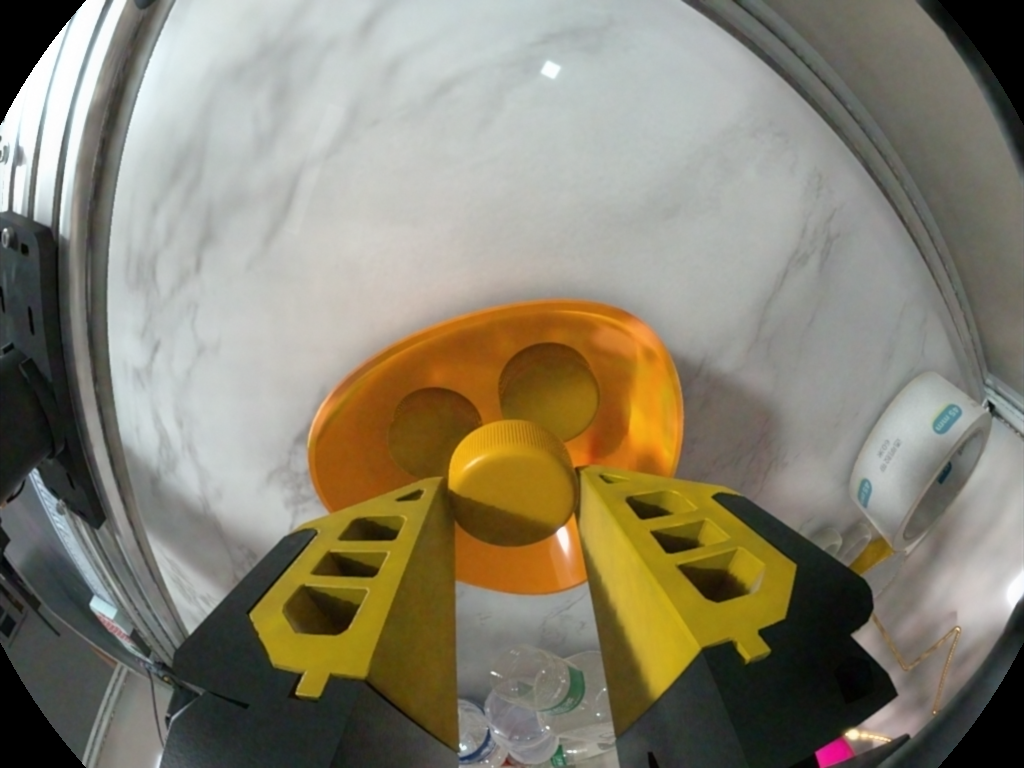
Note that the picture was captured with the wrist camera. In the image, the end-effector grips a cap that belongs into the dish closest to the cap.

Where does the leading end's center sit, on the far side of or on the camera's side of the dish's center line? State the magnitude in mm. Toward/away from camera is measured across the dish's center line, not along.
camera's side, 13.0 mm
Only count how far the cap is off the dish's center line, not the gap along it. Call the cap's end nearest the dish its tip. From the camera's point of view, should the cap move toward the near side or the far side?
Toward the far side.
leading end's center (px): (511, 473)
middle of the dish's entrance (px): (510, 494)
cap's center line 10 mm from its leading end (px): (513, 498)
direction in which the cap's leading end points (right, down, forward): [-0.06, -0.38, 0.92]
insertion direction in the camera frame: [-0.06, -0.47, 0.88]
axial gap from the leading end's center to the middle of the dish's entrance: 6.1 mm
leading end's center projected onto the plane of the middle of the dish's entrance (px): (509, 458)
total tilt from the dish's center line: 6°
